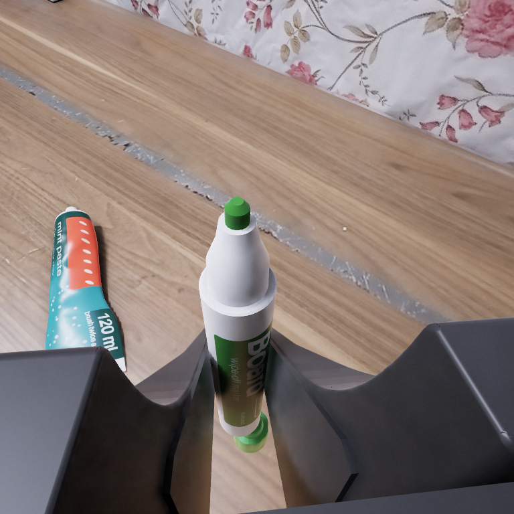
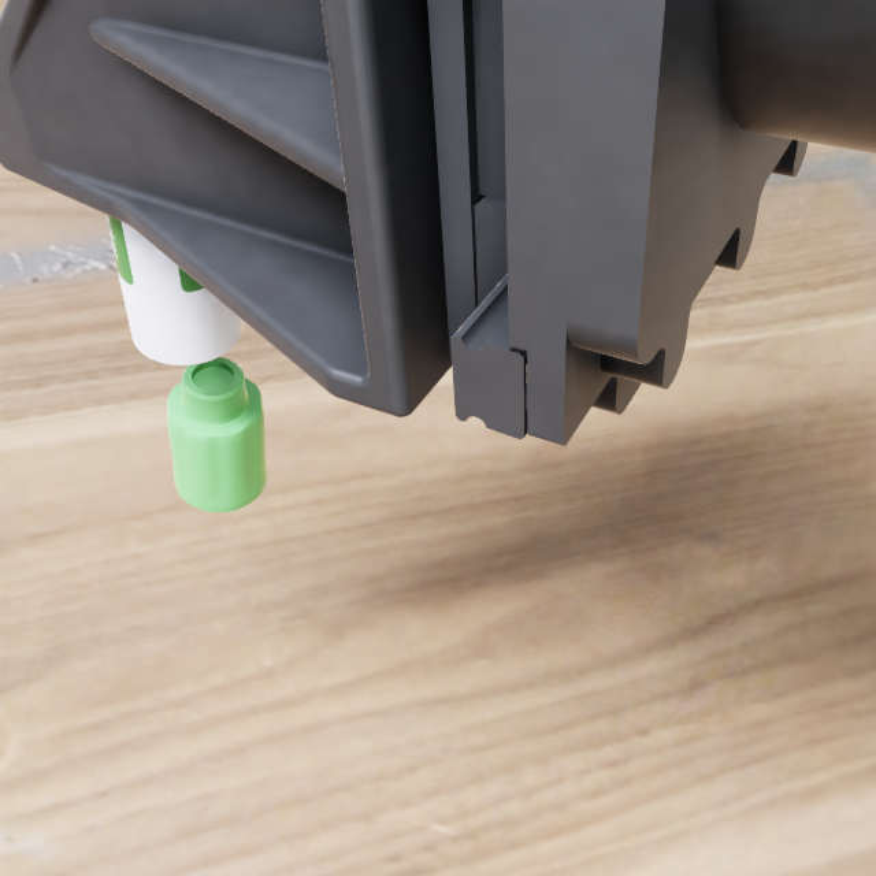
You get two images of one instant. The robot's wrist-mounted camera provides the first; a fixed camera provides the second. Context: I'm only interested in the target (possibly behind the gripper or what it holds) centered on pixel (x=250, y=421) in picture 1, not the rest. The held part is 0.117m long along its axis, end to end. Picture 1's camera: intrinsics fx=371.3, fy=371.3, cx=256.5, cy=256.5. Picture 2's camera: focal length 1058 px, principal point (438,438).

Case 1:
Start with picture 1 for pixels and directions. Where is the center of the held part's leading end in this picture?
(239,415)
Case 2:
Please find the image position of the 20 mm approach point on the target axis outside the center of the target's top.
(251,410)
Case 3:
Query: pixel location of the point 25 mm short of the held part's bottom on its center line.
(239,392)
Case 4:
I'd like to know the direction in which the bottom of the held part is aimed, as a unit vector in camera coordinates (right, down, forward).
[-0.03, 0.65, 0.76]
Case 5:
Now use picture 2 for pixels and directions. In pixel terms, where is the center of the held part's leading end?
(188,331)
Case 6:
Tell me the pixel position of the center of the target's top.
(212,375)
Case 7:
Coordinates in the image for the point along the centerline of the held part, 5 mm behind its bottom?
(184,306)
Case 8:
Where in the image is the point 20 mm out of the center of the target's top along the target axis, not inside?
(205,285)
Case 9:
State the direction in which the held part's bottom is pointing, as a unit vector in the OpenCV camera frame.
[-0.04, 0.70, 0.71]
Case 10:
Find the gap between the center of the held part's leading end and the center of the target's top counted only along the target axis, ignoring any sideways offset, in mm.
13.7
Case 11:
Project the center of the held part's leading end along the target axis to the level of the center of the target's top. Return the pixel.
(194,391)
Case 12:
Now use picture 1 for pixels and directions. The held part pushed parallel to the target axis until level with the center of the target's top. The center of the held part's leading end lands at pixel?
(240,422)
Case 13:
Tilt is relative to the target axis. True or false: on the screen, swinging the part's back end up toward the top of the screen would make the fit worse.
True
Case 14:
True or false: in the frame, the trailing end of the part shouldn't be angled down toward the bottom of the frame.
False
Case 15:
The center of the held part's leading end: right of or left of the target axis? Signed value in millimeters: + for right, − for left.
-4.7
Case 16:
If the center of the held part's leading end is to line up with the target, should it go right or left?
Right
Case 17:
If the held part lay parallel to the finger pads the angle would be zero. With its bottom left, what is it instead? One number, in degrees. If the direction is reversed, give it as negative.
-0.4
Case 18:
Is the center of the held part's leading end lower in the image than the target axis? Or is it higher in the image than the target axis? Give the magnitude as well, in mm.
0.3 mm lower
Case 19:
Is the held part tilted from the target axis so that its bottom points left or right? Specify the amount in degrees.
0.7° left
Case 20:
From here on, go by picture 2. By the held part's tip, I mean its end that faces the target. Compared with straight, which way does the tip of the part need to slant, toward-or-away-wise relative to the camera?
Away from the camera
